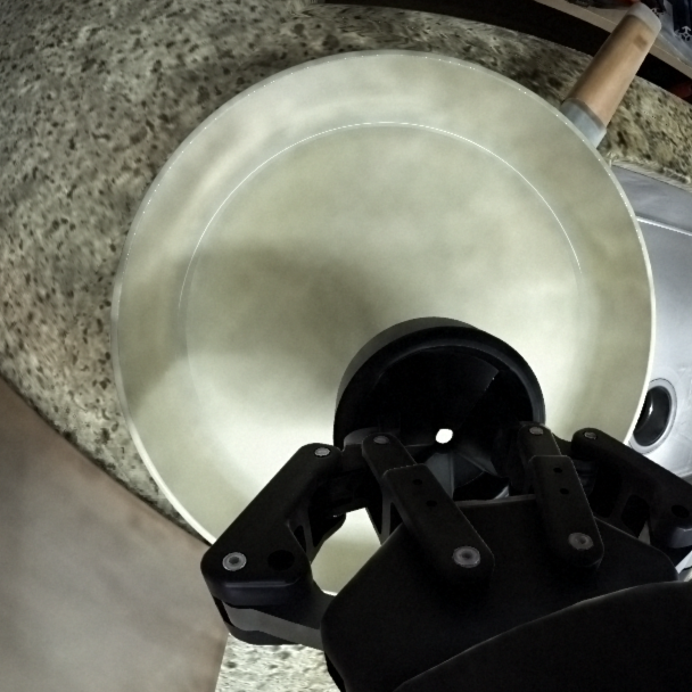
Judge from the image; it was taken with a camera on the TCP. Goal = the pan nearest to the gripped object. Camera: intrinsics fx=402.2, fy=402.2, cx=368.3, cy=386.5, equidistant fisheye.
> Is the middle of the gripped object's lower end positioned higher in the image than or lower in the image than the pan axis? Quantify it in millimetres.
27.2 mm lower
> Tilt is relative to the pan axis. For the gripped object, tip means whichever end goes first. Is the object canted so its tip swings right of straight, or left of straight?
Right
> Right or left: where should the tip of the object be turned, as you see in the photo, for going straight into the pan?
left
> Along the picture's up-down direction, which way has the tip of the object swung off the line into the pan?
Upward
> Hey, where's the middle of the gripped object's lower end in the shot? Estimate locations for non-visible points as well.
[430, 412]
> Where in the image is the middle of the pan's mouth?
[431, 349]
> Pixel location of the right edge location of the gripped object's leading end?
[518, 410]
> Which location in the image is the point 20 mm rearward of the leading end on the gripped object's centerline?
[440, 429]
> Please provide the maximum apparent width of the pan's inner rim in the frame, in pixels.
545
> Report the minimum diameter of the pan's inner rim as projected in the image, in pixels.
528
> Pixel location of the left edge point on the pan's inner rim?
[118, 361]
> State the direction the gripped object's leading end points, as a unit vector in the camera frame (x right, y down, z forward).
[-0.05, -0.28, 0.96]
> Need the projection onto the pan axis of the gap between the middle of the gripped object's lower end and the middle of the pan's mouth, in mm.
4.8
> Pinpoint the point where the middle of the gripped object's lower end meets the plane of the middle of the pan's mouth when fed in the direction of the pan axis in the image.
[427, 408]
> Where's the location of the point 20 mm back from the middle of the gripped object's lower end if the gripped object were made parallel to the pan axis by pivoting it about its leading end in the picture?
[445, 426]
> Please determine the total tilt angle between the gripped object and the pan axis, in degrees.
7
